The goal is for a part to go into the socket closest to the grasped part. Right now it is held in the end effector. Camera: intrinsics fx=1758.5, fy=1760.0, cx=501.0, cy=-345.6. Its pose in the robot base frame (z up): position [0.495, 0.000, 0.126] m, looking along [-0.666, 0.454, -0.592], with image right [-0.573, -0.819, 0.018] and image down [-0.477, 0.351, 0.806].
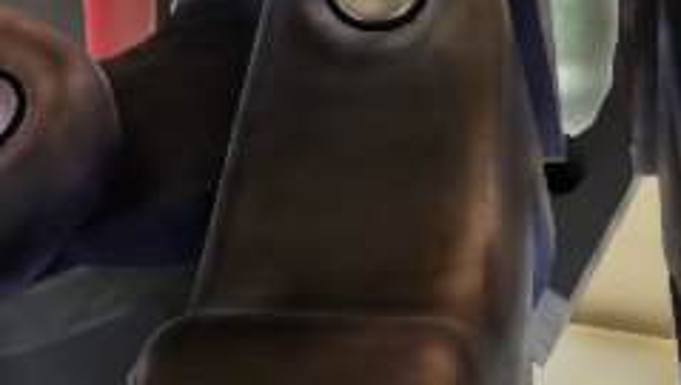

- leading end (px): [573, 129]
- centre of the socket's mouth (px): [554, 162]
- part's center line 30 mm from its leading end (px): [570, 17]
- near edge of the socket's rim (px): [545, 193]
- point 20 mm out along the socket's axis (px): [573, 97]
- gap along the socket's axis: 17 mm
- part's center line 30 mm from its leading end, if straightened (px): [607, 15]
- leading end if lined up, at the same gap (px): [570, 106]
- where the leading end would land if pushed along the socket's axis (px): [556, 184]

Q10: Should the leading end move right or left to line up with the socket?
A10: left

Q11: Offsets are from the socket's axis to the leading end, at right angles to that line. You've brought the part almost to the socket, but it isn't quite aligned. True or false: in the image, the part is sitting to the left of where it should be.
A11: False

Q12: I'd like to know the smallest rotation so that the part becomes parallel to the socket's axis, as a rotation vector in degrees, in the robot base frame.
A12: [0, 0, -7]

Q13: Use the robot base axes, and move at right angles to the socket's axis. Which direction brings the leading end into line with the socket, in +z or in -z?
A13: -z

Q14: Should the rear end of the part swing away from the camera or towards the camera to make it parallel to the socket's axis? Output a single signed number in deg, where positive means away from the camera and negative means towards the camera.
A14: 3

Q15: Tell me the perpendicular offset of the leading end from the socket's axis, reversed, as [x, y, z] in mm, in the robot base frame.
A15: [0.1, 0.1, -2.7]

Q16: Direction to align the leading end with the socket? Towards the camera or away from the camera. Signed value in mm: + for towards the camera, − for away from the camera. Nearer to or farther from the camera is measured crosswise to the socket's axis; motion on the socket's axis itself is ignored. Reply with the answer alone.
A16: -3

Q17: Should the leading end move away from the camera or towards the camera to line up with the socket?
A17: away

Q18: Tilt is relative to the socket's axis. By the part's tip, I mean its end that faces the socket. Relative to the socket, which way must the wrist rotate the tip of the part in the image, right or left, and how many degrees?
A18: Left, 7 degrees

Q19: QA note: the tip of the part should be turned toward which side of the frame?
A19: Left
